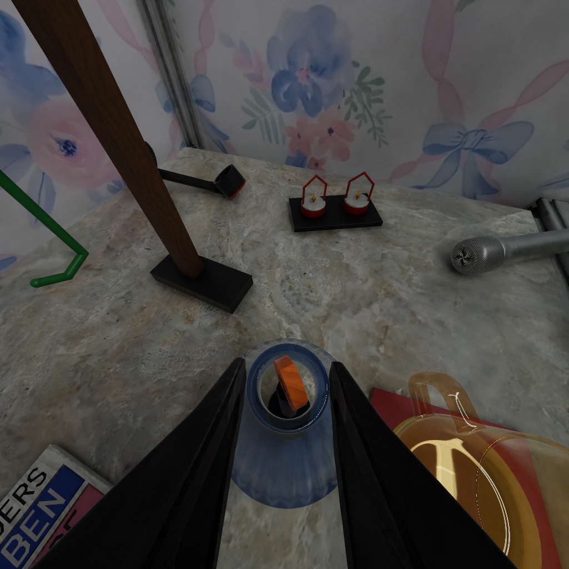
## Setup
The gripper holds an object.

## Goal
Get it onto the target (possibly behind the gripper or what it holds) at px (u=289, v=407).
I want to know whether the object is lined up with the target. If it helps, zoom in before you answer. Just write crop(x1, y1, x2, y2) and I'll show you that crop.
crop(170, 300, 430, 560)
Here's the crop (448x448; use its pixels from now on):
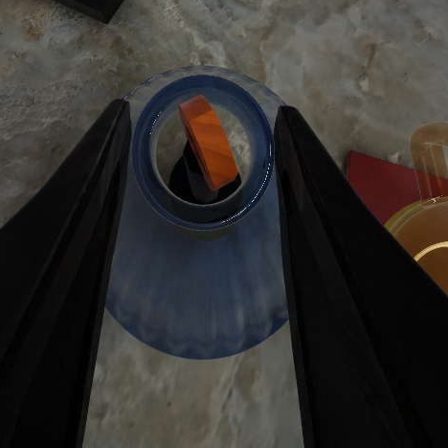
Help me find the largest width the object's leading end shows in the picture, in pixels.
292 px
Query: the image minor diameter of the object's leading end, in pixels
251 px
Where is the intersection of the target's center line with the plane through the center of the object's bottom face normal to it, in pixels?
(205, 185)
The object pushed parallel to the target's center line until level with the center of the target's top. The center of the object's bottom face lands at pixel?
(201, 185)
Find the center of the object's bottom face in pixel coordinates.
(201, 185)
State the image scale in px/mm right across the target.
2.5
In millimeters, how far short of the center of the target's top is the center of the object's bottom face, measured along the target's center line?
Hard to tell when looking along the axis: roughly 0 to 10 mm. A look from the side would settle it.
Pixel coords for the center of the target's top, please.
(205, 185)
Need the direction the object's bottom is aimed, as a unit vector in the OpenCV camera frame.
[0.00, 0.57, 0.82]
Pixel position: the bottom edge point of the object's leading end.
(202, 358)
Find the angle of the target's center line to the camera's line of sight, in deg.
7°
